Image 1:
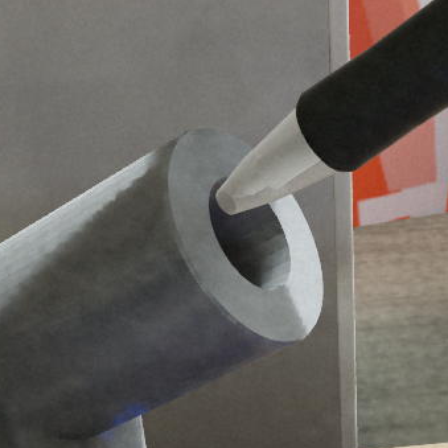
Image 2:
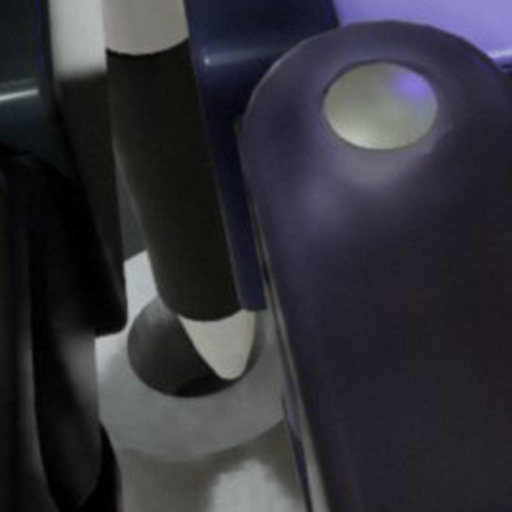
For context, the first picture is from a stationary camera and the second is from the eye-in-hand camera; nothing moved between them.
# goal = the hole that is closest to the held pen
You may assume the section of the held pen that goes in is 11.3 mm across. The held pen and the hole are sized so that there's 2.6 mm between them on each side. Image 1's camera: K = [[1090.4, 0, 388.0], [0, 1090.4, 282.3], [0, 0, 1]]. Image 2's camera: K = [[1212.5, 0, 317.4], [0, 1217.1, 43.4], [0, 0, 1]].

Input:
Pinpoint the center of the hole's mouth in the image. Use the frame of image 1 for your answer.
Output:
(251, 233)

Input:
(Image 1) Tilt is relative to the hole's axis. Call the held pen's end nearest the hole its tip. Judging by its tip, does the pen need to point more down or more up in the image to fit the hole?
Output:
up

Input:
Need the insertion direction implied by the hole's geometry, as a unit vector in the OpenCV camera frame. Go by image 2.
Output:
[0.07, 0.76, 0.64]

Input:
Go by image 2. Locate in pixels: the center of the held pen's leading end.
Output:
(230, 364)

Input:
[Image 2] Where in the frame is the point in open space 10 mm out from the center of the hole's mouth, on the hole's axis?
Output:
(184, 283)

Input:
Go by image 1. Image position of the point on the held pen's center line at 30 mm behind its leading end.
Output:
(407, 77)

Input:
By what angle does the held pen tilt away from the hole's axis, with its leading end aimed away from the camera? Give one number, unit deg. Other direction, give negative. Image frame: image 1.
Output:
+1

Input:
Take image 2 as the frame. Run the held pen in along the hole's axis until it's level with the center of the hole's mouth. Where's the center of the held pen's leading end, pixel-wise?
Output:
(232, 374)

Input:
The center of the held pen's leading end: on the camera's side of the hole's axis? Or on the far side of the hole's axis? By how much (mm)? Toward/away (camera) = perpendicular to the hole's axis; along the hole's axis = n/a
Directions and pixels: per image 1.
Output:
camera's side, 5 mm

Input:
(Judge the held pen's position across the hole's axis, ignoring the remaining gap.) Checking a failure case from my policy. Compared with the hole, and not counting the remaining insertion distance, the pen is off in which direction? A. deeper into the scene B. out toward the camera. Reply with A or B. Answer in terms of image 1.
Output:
B

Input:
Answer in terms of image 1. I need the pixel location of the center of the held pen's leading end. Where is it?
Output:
(225, 202)

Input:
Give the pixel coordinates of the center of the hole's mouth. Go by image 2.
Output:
(196, 336)

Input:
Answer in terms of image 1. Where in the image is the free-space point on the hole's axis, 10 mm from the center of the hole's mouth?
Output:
(309, 201)

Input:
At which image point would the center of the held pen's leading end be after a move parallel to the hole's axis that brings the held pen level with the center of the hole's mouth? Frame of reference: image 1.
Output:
(214, 208)

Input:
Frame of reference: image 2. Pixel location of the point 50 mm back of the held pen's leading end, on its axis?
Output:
(161, 56)

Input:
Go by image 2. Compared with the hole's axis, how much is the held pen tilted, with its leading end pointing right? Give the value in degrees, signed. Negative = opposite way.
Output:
+1
